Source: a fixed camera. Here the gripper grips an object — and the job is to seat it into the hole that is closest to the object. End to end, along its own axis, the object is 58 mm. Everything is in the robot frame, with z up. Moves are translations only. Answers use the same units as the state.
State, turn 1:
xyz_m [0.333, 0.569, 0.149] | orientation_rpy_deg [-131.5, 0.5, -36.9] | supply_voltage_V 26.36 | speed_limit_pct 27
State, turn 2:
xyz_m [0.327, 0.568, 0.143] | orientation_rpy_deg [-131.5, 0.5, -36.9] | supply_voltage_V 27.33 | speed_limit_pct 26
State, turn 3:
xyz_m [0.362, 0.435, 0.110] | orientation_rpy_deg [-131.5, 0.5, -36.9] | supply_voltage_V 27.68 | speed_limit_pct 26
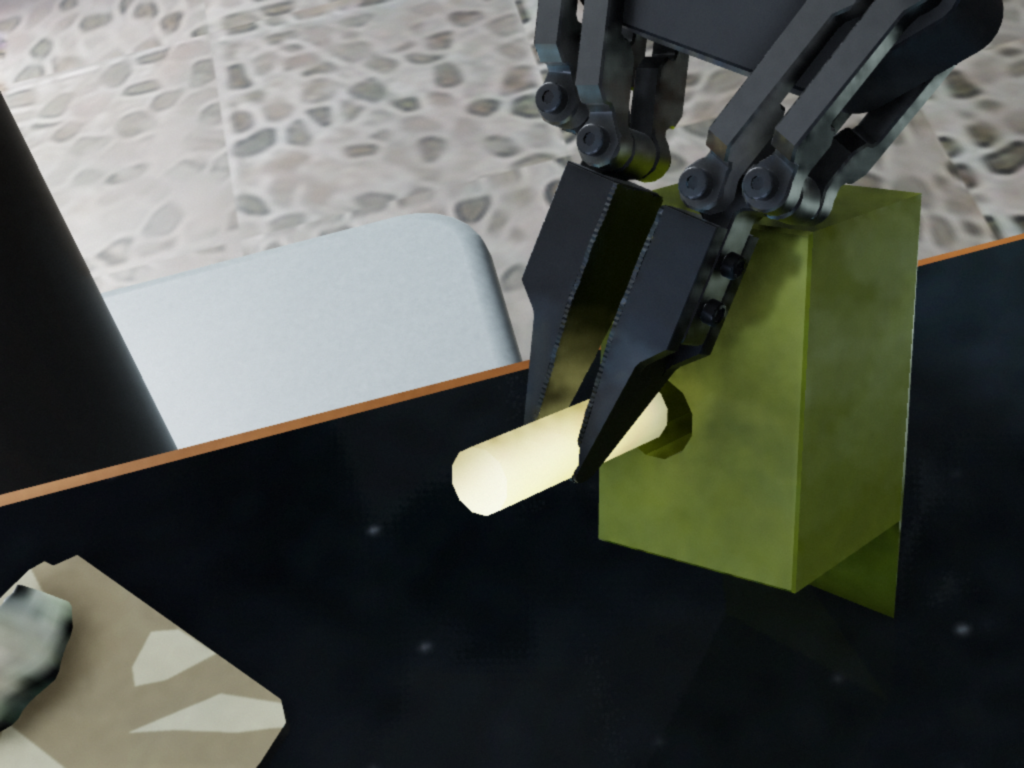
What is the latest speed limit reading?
26%
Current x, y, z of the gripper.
[0.362, 0.435, 0.110]
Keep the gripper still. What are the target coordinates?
[0.362, 0.435, 0.110]
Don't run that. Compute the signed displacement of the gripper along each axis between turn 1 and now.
[0.029, -0.134, -0.039]
